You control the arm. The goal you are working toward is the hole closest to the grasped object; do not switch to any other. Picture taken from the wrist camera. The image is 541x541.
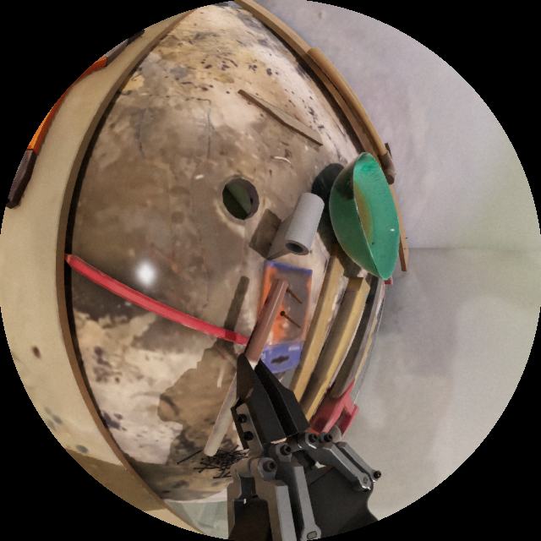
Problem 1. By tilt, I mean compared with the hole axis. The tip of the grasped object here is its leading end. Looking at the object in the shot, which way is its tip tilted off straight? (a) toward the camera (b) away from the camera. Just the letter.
a
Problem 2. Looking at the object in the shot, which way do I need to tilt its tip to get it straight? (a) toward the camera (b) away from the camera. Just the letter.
b
